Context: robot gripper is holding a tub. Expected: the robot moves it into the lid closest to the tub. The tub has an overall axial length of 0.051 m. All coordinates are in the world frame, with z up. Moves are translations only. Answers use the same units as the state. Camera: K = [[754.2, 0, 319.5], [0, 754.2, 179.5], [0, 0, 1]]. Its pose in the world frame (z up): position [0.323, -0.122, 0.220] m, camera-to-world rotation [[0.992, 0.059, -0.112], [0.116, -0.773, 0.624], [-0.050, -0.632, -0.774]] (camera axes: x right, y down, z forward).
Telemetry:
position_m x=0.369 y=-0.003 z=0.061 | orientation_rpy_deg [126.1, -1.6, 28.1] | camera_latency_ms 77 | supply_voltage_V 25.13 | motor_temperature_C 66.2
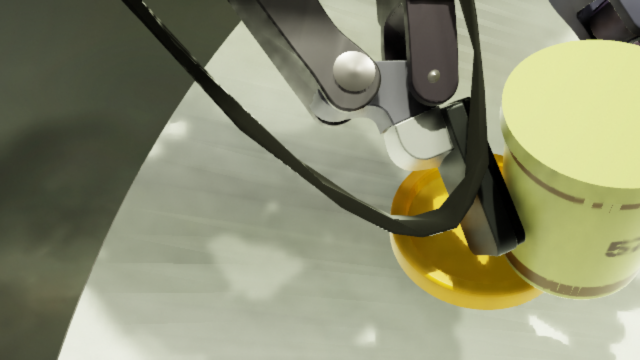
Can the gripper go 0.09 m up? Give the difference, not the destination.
x=0.000 y=0.000 z=0.090
